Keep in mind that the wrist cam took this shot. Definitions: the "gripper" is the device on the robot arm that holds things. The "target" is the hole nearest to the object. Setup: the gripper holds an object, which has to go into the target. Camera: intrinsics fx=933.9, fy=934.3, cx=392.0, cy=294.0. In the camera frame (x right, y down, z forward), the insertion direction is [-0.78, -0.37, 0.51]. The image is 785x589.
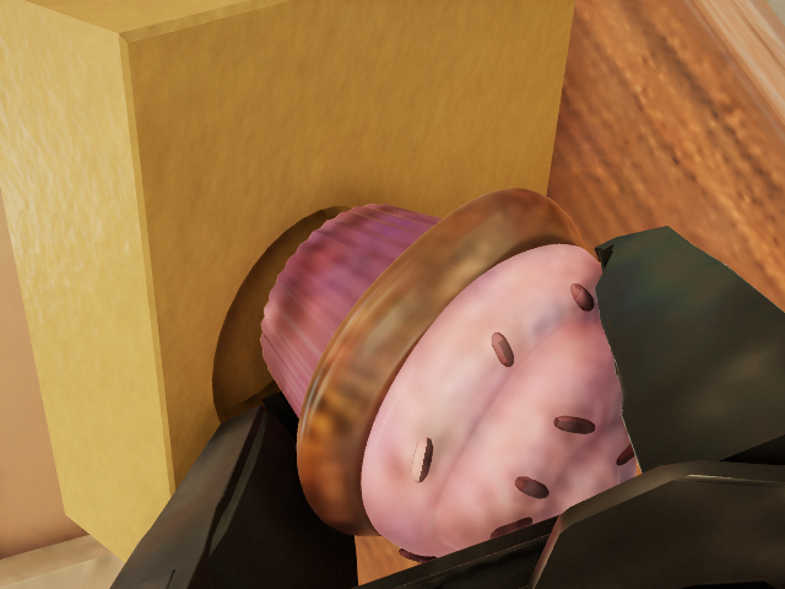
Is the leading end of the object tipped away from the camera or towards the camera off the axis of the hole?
away
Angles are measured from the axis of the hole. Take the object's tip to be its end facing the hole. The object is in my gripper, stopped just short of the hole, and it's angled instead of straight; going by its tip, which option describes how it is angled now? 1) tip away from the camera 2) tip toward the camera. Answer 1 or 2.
1
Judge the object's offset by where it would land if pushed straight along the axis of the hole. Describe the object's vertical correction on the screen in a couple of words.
Move it down
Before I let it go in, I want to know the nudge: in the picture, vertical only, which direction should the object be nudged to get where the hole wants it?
Down
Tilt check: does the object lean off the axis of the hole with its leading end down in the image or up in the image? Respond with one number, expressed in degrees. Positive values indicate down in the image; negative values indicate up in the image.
-8.1
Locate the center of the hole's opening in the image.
(310, 330)
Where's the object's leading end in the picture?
(337, 293)
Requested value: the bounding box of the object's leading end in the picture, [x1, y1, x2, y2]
[254, 199, 410, 381]
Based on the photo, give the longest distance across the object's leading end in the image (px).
208
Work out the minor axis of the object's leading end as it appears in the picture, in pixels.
119
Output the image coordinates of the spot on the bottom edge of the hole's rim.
(251, 448)
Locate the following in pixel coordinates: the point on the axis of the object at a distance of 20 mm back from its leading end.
(433, 362)
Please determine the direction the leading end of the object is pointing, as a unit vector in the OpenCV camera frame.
[-0.70, -0.48, 0.53]
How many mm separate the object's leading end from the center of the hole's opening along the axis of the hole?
2 mm
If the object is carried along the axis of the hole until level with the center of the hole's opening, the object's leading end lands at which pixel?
(325, 287)
